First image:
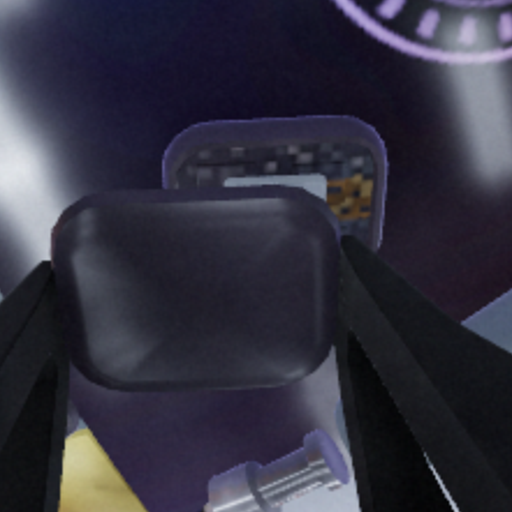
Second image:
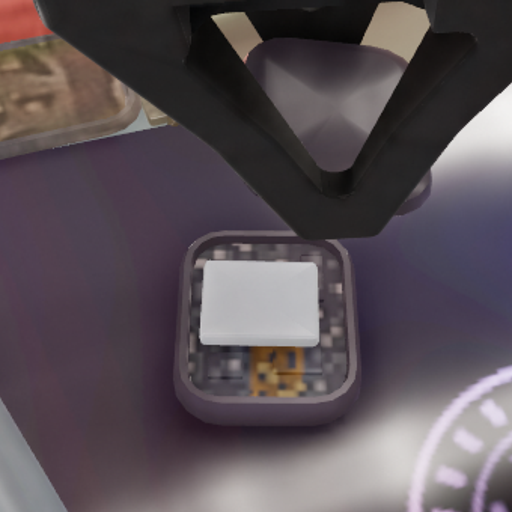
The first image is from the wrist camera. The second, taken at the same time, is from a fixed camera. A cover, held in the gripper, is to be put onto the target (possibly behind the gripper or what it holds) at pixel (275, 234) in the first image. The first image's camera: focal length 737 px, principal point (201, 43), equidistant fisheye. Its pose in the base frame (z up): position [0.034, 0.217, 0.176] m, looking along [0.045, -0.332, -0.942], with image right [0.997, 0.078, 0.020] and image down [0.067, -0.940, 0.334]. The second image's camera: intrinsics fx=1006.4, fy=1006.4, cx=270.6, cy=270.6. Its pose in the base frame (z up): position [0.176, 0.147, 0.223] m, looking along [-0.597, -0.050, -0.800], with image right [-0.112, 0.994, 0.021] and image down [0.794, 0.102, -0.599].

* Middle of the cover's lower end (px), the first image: (197, 292)
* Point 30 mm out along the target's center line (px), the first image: (294, 333)
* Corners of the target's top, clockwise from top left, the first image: (224, 184), (329, 179), (322, 278), (225, 283)
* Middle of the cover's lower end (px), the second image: (332, 127)
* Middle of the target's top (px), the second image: (260, 297)
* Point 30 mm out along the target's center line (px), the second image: (262, 202)
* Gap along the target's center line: 33.6 mm
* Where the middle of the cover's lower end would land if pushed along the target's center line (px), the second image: (321, 239)
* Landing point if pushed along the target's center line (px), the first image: (195, 181)

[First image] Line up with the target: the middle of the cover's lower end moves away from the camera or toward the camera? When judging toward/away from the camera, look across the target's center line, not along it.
Away

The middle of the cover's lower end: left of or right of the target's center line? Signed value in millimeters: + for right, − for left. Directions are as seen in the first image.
-14.4

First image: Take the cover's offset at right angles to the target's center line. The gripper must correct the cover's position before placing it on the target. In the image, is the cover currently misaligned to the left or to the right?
To the left

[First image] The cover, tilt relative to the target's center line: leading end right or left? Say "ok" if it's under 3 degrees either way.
ok

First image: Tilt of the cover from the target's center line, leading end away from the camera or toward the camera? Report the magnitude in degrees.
Away, 6 degrees

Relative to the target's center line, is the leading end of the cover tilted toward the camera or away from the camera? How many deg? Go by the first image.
Away, 6 degrees

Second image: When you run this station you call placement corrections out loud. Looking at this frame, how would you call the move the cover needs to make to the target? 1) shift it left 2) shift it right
1

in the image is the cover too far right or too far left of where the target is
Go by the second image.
too far right
